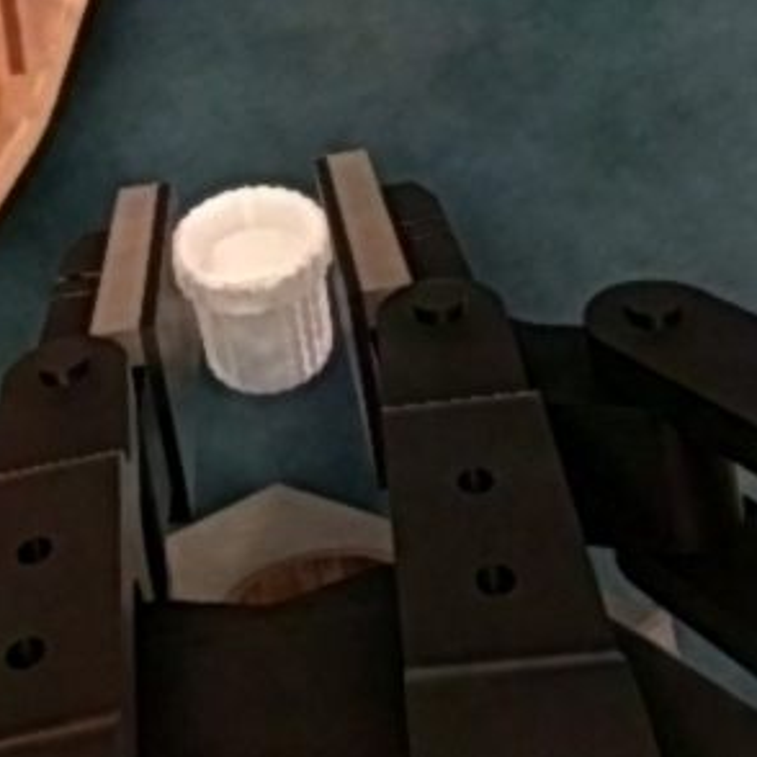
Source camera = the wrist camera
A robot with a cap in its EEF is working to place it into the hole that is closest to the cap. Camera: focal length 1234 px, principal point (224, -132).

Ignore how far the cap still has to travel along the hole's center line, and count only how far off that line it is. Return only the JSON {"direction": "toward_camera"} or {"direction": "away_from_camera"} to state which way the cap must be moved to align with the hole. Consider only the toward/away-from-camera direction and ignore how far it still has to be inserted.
{"direction": "toward_camera"}
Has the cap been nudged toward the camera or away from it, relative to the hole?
Away from it
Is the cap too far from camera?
Yes
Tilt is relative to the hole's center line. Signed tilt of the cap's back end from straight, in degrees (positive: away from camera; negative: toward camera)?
-27°
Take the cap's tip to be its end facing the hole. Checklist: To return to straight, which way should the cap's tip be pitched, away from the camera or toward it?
The tip should be pitched 27° toward the camera.
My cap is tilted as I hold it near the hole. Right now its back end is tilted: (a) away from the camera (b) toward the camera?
b
